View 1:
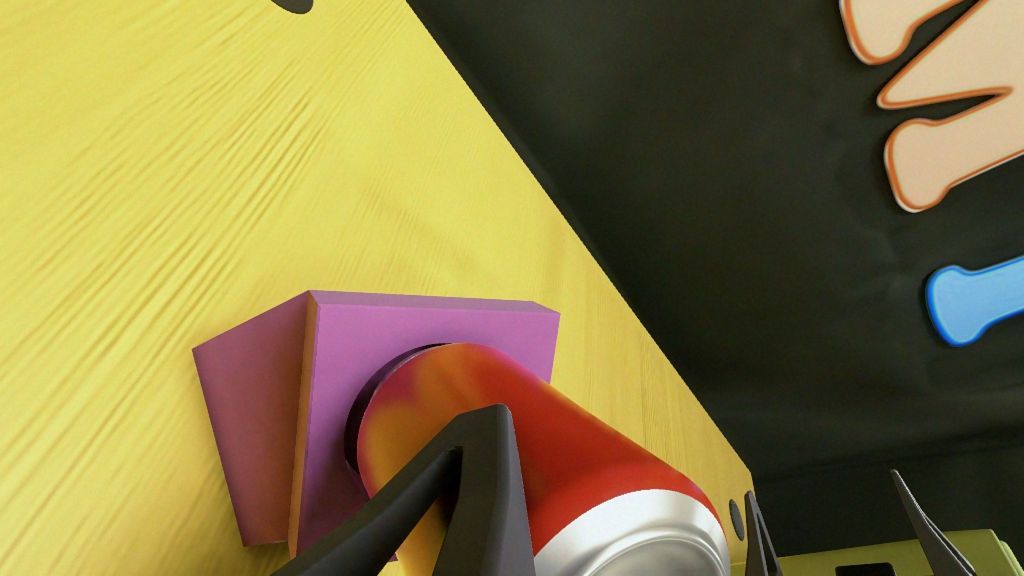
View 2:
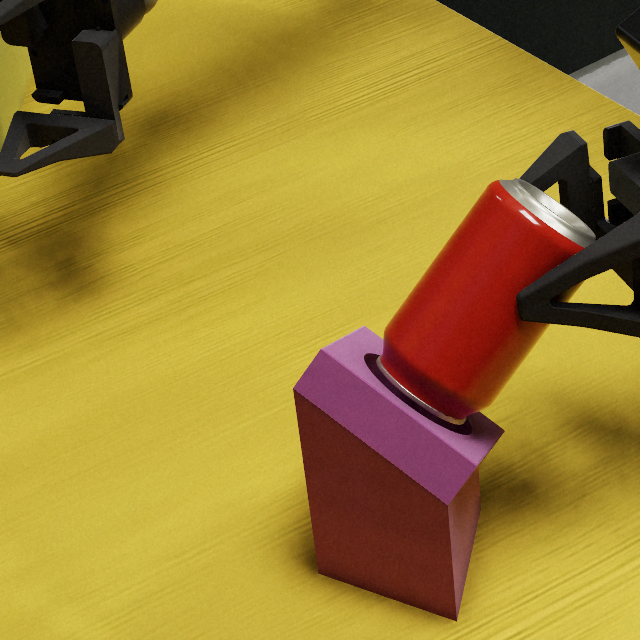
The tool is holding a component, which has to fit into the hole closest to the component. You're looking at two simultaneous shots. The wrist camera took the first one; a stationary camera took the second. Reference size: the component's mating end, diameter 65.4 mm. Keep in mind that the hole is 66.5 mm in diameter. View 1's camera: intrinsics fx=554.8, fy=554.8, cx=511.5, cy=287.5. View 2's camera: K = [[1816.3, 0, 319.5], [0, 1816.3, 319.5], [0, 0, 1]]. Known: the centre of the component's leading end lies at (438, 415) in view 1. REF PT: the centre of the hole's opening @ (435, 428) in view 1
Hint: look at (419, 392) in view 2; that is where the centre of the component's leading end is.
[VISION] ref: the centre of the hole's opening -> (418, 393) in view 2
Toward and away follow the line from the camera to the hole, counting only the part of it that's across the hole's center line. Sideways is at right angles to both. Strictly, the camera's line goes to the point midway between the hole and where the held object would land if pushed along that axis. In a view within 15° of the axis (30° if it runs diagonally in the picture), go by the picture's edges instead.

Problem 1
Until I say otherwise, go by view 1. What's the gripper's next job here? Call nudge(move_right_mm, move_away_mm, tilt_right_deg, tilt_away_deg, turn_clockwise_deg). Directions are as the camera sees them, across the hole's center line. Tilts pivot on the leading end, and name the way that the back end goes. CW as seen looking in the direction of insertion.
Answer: nudge(-4.0, 5.0, 0, 0, 0)
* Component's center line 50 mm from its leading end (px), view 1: (494, 482)
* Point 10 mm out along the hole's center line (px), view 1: (444, 440)
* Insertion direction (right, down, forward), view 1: [-0.45, -0.19, 0.88]
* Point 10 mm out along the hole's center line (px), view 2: (429, 377)
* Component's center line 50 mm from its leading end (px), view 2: (477, 312)
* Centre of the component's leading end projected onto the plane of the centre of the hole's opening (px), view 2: (416, 395)
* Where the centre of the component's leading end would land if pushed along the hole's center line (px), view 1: (436, 412)
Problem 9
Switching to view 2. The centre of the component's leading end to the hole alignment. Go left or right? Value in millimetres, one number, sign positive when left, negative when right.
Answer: 0.0
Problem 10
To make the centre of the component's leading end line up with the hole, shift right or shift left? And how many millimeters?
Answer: 0.0 mm
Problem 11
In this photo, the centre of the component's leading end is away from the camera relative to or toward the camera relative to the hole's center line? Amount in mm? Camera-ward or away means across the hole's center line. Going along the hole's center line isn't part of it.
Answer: Toward, 6.4 mm
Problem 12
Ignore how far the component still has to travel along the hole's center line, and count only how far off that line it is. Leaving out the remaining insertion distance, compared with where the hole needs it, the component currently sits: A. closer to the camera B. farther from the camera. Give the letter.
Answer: A
